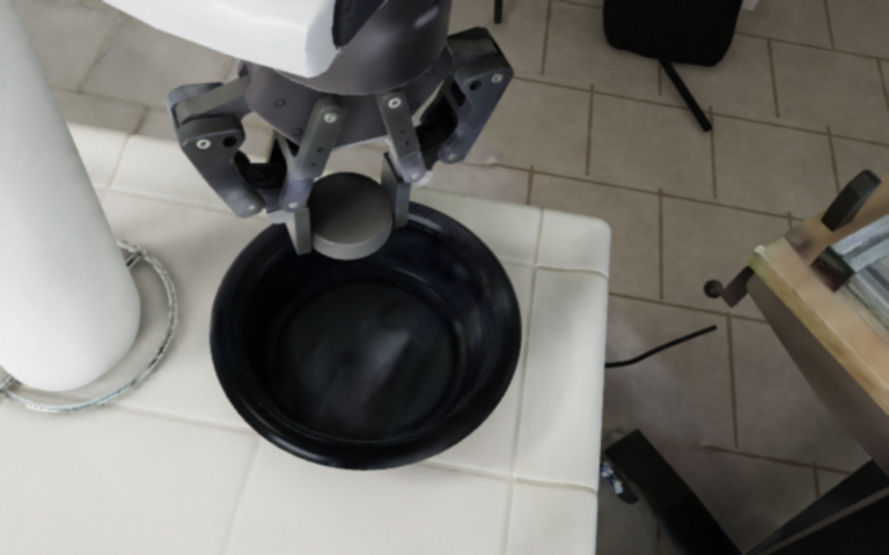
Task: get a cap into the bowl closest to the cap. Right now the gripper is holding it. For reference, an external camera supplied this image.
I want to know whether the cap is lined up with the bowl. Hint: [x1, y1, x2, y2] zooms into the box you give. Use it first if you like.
[40, 25, 570, 555]
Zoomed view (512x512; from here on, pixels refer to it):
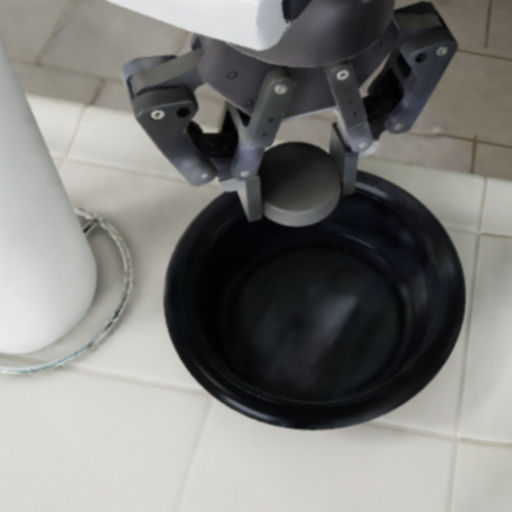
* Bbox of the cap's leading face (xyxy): [252, 155, 339, 226]
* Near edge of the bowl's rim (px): (317, 402)
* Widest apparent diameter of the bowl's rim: 258 px
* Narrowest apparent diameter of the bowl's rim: 225 px
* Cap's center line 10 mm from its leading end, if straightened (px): (296, 179)
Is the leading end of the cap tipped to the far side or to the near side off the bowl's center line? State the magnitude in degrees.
0°
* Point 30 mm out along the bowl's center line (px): (317, 253)
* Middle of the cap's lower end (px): (296, 190)
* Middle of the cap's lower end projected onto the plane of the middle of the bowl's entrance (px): (298, 263)
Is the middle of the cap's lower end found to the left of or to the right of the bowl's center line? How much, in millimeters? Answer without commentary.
Left, 11.1 mm
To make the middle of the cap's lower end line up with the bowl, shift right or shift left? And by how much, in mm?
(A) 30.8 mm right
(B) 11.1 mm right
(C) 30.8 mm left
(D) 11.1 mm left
B
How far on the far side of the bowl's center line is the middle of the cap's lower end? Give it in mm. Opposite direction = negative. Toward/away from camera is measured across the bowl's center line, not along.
10.6
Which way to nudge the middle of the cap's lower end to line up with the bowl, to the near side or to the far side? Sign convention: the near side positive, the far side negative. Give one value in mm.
10.6
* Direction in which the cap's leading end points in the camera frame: [-0.10, 0.52, 0.85]
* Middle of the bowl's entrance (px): (316, 278)
